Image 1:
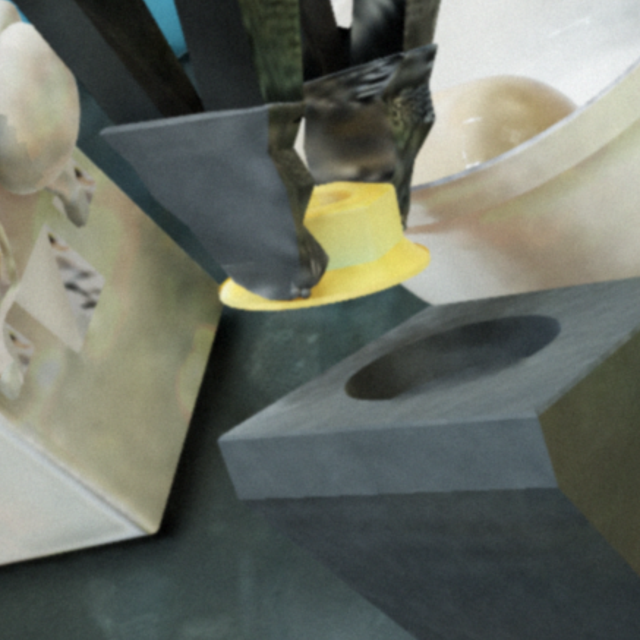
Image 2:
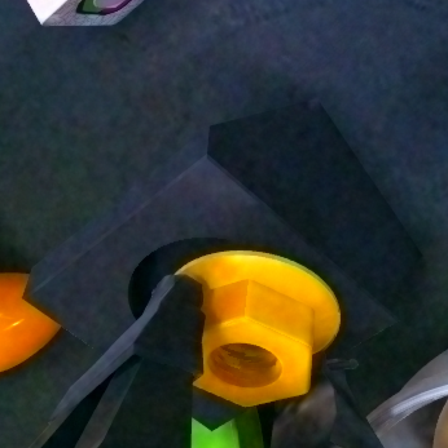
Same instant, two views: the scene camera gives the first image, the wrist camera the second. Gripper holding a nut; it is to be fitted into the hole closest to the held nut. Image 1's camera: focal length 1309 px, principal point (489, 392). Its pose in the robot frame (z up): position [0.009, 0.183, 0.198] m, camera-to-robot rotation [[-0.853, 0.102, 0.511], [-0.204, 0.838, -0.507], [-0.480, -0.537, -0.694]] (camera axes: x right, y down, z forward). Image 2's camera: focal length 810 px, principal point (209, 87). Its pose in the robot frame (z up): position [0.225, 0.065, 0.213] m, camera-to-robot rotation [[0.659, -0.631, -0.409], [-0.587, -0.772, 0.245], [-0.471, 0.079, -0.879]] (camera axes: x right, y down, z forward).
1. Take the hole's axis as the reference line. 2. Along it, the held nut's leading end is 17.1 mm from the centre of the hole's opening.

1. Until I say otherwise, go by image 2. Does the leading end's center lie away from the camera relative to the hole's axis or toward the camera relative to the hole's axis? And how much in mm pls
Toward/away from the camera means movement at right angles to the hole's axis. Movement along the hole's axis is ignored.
Toward, 14.9 mm

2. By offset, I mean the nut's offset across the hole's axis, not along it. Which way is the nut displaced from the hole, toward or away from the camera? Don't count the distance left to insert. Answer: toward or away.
toward

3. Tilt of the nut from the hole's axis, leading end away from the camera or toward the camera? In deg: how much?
Toward, 6.5°

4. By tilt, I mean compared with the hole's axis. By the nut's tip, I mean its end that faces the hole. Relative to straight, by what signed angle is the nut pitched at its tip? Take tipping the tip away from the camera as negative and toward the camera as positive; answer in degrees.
+6.5°

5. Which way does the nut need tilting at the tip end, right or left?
Left

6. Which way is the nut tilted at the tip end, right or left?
Right
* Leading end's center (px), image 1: (325, 276)
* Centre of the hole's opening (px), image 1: (452, 355)
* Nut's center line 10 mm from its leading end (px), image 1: (313, 216)
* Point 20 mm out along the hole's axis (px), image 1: (416, 237)
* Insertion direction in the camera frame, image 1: [0.28, 0.92, 0.28]
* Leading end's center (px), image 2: (251, 310)
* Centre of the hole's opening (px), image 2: (208, 299)
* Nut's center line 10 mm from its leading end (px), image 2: (246, 354)
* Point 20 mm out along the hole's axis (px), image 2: (203, 372)
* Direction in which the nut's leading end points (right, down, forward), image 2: [0.13, -0.59, 0.79]
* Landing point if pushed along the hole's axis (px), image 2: (251, 251)
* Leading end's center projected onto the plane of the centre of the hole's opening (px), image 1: (358, 373)

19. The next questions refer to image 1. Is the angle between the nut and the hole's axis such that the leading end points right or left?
Left

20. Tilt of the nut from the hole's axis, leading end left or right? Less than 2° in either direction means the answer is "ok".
Left

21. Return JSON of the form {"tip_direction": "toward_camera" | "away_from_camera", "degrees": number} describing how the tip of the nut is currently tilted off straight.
{"tip_direction": "away_from_camera", "degrees": 4.2}

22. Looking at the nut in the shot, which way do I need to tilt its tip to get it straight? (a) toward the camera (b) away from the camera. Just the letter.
a
